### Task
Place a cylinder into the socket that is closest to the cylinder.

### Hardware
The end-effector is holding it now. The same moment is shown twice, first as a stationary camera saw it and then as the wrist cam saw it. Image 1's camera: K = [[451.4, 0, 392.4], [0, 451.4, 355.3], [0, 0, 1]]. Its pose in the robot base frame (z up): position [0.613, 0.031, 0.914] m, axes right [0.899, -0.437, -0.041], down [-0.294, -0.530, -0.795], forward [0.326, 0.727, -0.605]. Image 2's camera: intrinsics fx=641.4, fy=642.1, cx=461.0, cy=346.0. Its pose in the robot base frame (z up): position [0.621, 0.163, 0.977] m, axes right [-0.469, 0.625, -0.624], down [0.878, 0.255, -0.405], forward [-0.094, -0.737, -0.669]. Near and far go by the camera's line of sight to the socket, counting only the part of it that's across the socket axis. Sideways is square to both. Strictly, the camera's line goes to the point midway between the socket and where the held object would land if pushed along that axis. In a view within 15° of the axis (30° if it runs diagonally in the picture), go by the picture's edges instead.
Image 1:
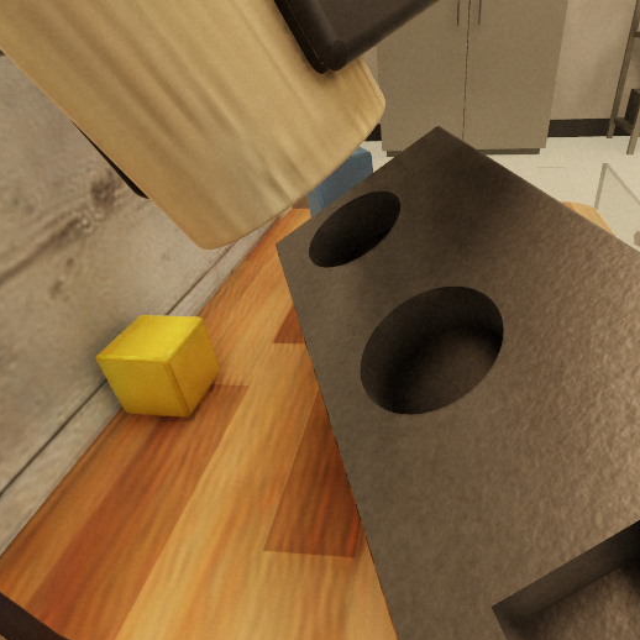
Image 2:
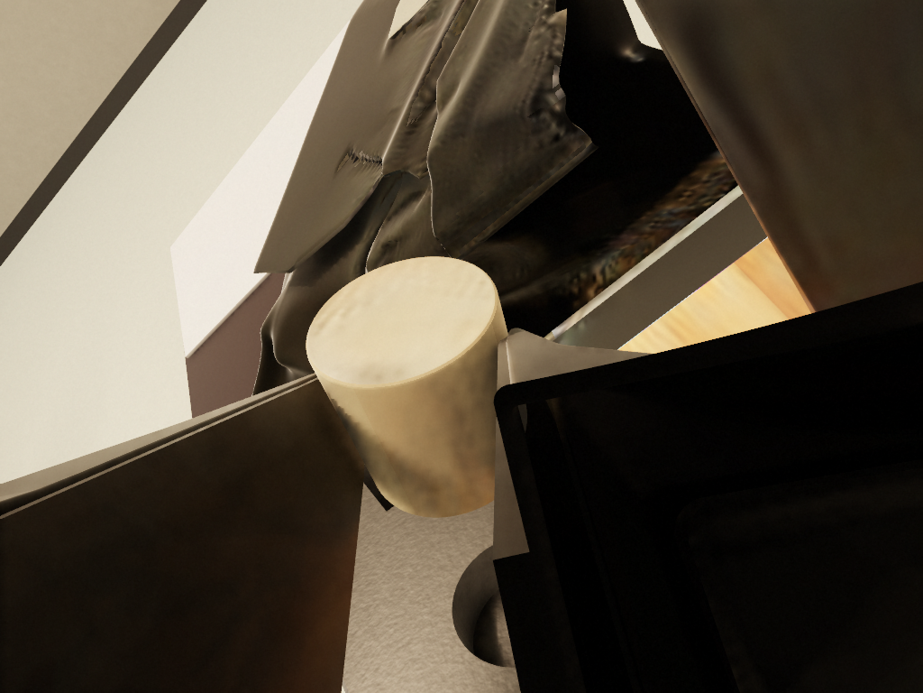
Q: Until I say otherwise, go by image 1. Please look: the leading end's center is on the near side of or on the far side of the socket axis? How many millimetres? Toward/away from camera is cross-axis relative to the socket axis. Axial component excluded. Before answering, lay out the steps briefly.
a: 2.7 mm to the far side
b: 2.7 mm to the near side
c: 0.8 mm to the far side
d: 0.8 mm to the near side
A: Image 1: leading end at (289, 172), socket at (427, 345)
Image 2: leading end at (451, 447), socket at (519, 595)
Let g be the gap along the axis, d the offset away from image 1's camera, and s the offset to the right in image 1
s ≈ -1.4 mm
In image 1 it looks 26.4 mm out along the axis: 0.71 g + 0.71 d + 0.01 s = 26.4
In image 2 it looks 25.6 mm out along the axis: 0.58 g - 0.77 d - 0.24 s = 25.6
Solving: g = 39.9 mm, d = -2.7 mm
Final answer: b

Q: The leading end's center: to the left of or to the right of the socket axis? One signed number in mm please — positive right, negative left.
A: -1.4

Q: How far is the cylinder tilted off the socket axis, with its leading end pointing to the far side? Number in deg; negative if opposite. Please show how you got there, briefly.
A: Leading end at (289, 172)
10 mm back along its center line: (228, 92)
If it were straight, that would be at (229, 92)
The difference has a component of 2.5 px to the far side
At about 1.82 px/mm, that's 2.5 / 1.82 = 1.4 mm
Its back end leans asin(1.4 / 10) = 8° that way, so its leading end points to the near side
Final answer: -8

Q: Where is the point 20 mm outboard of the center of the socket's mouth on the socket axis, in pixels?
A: (373, 270)

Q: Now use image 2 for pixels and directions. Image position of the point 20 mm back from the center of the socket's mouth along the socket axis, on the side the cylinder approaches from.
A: (489, 533)

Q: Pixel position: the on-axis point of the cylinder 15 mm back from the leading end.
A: (427, 385)

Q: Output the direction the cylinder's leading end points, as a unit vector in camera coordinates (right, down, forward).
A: [0.24, 0.73, 0.64]

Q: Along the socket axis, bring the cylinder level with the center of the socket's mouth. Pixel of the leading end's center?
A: (517, 583)

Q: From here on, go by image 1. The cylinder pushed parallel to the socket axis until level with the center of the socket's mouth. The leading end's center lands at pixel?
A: (426, 357)

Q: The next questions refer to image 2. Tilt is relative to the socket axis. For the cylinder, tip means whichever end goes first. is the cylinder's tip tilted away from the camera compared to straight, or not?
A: yes

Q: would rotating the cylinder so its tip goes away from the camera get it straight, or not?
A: no

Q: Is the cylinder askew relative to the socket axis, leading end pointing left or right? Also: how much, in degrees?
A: 3° left

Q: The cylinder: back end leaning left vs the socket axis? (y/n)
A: no
